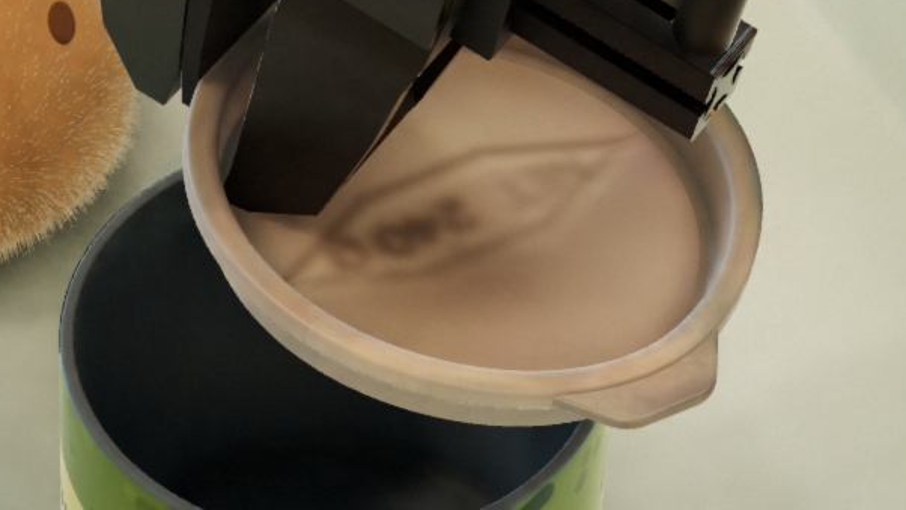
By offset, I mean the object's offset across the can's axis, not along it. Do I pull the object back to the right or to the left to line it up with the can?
left

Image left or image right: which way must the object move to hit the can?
Image left

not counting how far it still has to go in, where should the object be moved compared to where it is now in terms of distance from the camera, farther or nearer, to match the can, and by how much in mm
farther, 4.0 mm

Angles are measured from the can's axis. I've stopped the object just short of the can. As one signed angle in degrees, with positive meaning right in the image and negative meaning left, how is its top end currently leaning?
7°

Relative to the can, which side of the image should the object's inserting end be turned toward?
Right

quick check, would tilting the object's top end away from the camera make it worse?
yes

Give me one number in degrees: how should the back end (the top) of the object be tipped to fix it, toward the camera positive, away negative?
+2°
